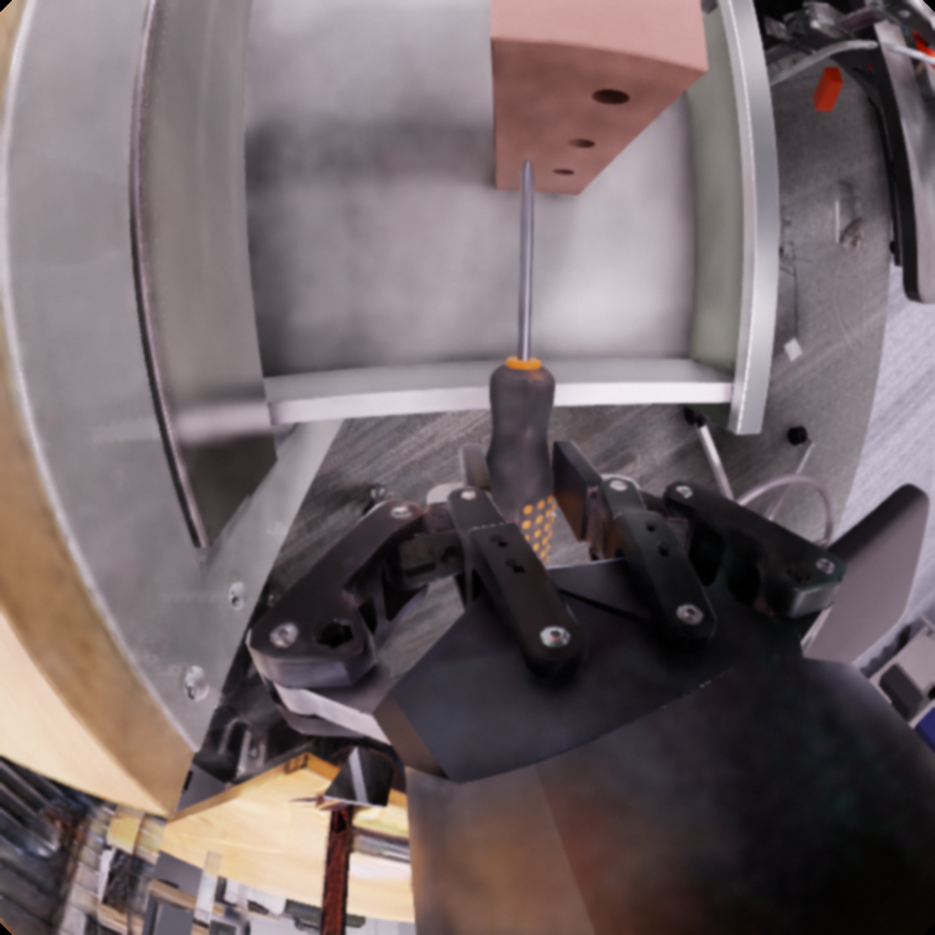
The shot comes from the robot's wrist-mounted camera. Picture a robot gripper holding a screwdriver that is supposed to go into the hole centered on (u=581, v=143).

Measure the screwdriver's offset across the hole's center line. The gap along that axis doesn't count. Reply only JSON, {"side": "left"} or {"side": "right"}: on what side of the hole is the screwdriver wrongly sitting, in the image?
{"side": "left"}
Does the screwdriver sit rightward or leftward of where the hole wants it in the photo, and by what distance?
Leftward, 17.5 mm
